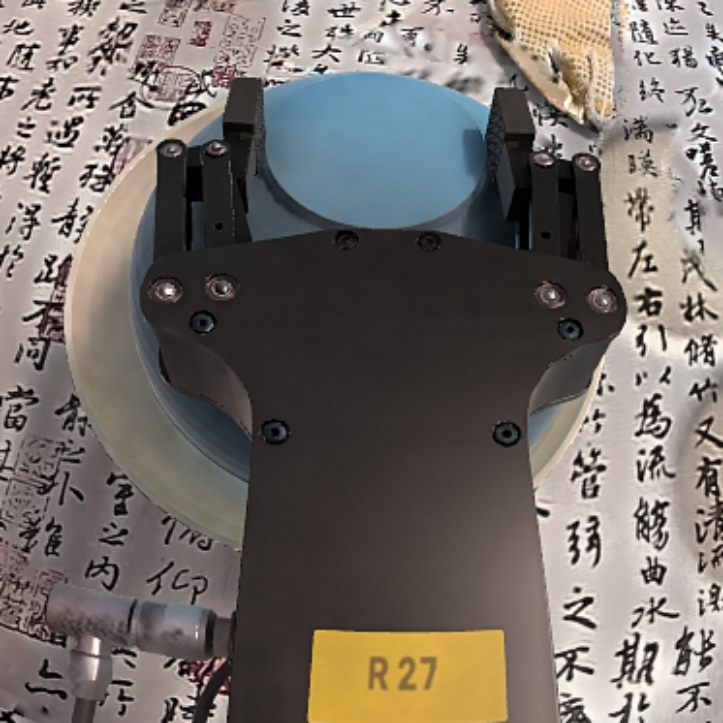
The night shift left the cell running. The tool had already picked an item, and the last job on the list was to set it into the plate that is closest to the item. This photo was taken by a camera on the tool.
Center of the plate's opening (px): (334, 289)
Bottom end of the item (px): (360, 297)
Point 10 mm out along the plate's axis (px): (334, 278)
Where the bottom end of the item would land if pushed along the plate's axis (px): (359, 315)

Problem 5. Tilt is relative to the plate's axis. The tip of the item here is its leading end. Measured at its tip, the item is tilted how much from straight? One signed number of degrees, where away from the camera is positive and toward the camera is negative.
-11°

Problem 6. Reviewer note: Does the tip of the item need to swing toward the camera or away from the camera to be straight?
The tip needs to swing 11° away from the camera.

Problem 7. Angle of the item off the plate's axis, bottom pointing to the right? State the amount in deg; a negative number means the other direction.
-1

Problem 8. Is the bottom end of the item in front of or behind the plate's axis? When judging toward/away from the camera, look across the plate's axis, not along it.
In front

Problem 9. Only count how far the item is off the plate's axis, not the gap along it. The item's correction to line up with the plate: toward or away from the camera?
Away
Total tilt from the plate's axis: 11°
